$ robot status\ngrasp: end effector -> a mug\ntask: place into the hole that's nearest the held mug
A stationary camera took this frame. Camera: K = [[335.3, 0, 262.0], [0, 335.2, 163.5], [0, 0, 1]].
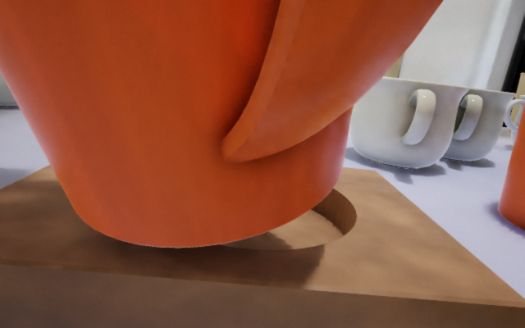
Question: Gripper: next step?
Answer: Swing the mug's rear end 10 degrees right and 14 degrees farther from the camera, pivoting on its bottom. Move the mug 12.7 mm right and 20.6 mm farther from the camera. Then push it straight in.
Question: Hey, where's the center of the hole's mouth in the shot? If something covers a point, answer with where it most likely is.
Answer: (250, 194)
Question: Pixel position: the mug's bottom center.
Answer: (211, 155)
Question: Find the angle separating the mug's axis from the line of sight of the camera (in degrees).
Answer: 61 degrees
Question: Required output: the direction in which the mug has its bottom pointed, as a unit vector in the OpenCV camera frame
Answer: [0.05, 0.86, 0.51]
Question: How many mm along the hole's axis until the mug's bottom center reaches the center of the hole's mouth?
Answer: 18.1 mm
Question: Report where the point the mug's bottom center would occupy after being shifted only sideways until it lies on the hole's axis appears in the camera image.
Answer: (256, 142)
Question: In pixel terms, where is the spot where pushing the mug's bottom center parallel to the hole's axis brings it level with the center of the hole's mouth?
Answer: (206, 217)
